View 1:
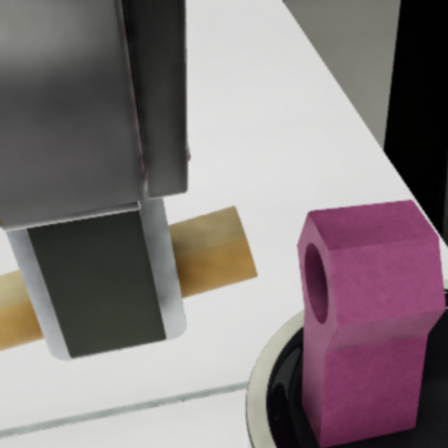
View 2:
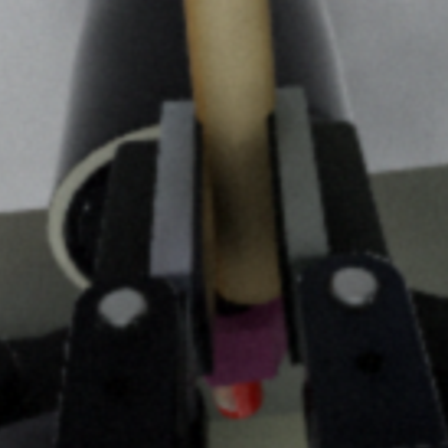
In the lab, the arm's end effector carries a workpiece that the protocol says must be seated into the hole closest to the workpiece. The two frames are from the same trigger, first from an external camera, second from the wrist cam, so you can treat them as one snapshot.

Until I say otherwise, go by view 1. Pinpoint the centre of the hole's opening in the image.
x=316, y=283
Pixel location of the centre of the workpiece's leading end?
x=246, y=241
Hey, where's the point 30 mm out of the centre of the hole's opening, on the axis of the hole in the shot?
x=141, y=308
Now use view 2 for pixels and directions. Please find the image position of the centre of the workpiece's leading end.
x=252, y=278
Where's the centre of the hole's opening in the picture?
x=226, y=283
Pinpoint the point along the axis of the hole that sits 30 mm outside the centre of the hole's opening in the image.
x=210, y=176
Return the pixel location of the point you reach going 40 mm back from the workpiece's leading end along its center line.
x=232, y=69
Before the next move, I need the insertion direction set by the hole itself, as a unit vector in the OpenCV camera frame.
[0.03, 0.70, 0.71]
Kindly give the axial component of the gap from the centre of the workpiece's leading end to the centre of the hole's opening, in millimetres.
11 mm
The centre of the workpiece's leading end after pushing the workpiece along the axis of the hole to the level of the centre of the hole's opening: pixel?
x=256, y=313
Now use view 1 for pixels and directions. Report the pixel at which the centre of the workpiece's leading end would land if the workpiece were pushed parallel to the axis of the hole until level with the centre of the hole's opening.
x=310, y=233
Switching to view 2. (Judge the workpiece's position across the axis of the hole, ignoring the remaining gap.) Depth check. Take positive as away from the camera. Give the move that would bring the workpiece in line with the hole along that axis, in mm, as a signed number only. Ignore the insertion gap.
+8
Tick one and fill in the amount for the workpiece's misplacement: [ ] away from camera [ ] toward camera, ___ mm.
Toward camera, 8 mm
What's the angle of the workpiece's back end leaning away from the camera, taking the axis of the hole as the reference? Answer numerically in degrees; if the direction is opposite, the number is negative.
12.6
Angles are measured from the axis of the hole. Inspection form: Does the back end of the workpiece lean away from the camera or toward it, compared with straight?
The back end leans 12.6° away from the camera.
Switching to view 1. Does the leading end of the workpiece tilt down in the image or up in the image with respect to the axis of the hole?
Up
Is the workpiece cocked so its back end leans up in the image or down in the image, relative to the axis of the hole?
Down
